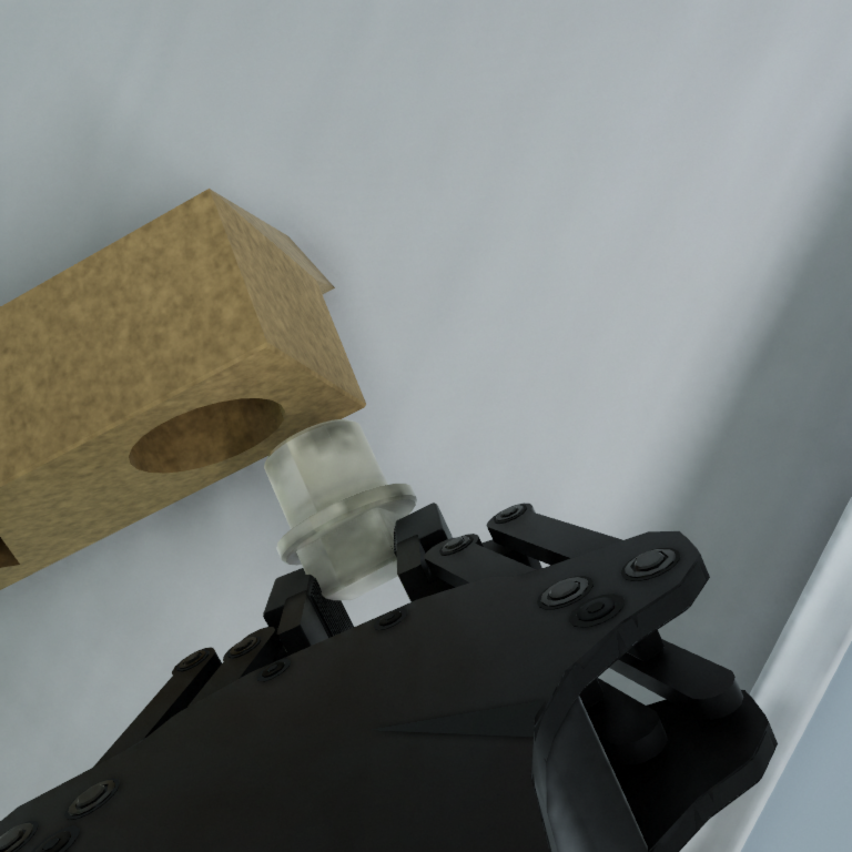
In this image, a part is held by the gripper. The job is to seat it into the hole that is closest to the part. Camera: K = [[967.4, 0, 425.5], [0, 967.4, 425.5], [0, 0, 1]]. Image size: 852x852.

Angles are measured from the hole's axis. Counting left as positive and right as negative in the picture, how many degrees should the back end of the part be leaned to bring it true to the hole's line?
3°
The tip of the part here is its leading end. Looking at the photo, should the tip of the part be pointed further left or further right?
It should be pointed further right.
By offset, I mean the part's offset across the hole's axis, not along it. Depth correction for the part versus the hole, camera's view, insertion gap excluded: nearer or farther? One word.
farther
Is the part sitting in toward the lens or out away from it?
in
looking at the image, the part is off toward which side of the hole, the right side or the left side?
the right side
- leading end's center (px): (311, 443)
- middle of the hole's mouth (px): (209, 437)
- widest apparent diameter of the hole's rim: 163 px
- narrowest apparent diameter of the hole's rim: 58 px
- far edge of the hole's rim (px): (221, 461)
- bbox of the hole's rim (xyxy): [128, 398, 285, 473]
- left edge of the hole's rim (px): (130, 464)
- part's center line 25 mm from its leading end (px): (365, 563)
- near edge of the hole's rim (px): (194, 409)
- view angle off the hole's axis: 69 deg
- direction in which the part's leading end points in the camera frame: [-0.43, -0.86, 0.28]
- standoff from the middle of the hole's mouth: 8.4 mm
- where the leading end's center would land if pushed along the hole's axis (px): (296, 404)
